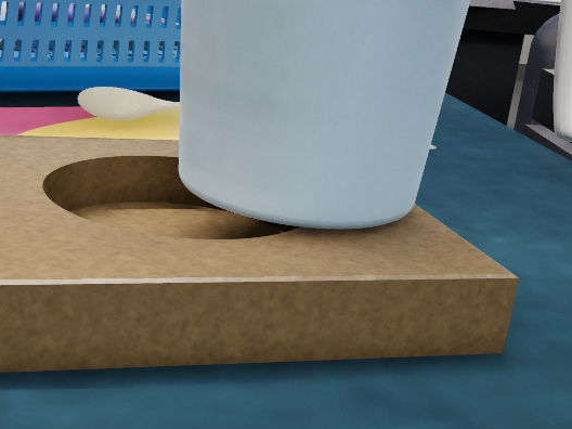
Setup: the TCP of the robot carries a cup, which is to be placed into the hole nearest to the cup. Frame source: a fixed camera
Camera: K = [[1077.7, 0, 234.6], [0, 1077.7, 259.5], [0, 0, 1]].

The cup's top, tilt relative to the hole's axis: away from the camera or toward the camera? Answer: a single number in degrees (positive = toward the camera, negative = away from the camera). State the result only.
1
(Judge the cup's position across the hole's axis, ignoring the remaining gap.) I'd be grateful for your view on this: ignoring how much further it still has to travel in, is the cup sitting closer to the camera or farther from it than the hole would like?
farther
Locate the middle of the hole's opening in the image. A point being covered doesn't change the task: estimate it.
(180, 192)
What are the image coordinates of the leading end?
(295, 191)
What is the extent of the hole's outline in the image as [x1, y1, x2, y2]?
[43, 155, 315, 239]
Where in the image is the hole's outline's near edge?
(167, 236)
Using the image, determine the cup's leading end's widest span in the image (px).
233
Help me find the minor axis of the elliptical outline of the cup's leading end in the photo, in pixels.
67
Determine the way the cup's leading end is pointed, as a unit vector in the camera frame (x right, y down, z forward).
[-0.12, 0.93, 0.35]
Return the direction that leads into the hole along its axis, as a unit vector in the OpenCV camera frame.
[-0.11, 0.93, 0.34]
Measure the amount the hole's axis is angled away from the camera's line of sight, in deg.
73
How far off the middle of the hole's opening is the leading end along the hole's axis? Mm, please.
1 mm
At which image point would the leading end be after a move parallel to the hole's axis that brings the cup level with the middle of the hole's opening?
(294, 195)
